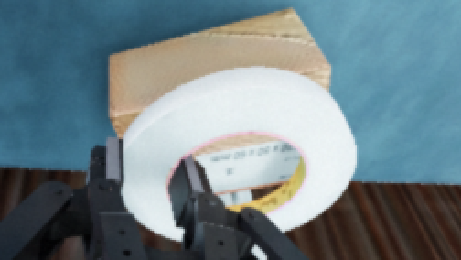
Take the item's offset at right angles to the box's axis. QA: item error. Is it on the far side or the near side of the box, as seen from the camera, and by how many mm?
Near side, 6.2 mm
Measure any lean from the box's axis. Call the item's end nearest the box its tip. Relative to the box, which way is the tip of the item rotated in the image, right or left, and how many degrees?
Right, 1.5 degrees
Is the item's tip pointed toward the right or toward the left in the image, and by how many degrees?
Toward the right, 1.5°
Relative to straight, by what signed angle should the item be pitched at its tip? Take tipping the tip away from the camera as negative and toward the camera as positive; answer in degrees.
-1.6°
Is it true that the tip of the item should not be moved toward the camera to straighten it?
Yes
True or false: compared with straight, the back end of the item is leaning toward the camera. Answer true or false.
false
